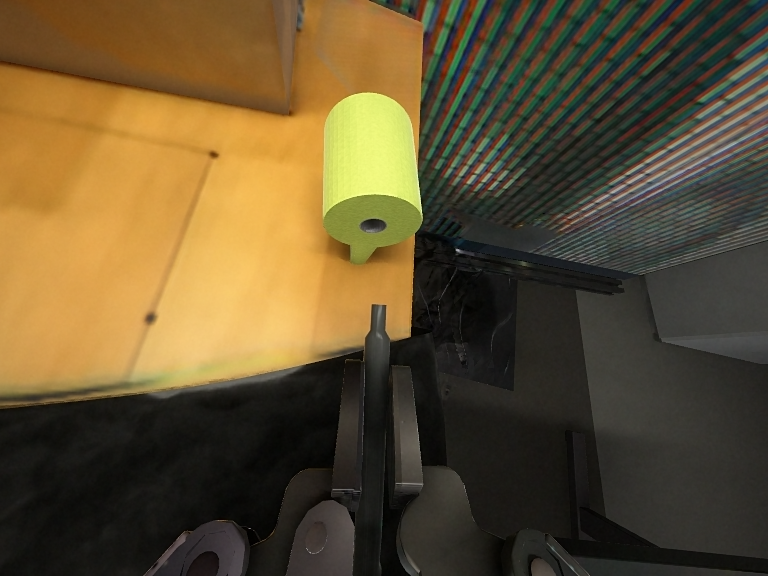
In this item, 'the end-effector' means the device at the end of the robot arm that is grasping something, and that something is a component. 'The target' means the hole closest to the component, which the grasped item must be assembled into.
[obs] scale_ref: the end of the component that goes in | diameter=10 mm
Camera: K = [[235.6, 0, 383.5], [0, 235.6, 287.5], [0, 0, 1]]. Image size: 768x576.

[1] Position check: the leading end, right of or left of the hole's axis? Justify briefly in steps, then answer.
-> Leading end at (379, 304), hole at (373, 226)
Gap along the axis ≈ 36.5 mm
Pushed straight in, it lands at (374, 223)
Its miss has a component of 1.7 px right
Scale that way ≈ 2.26 px/mm
Offset = 1.7 / 2.26 = 0.8 mm
So: right

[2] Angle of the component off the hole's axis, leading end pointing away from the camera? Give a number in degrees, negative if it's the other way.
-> -11

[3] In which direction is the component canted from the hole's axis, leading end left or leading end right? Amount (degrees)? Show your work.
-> Leading end at (379, 304)
50 mm back along its center line: (372, 437)
If it were straight, that would be at (386, 450)
The difference has a component of 13.9 px left
At about 2.81 px/mm, that's 13.9 / 2.81 = 4.9 mm
Its tail end leans asin(4.9 / 50) = 6° that way, so its leading end points right
So: 6 degrees right

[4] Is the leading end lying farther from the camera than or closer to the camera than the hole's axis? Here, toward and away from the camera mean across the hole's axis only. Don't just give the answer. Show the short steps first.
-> Leading end at (379, 304), hole at (373, 226)
Gap along the axis ≈ 36.5 mm
Pushed straight in, it lands at (374, 223)
Its miss has a component of 2.9 px closer to the camera
Scale that way ≈ 1.21 px/mm
Offset = 2.9 / 1.21 = 2.4 mm
So: closer

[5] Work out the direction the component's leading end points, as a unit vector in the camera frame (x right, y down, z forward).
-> [0.05, -0.99, 0.09]

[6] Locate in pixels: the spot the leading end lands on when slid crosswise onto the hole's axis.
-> (377, 306)

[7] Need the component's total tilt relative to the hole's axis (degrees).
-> 12
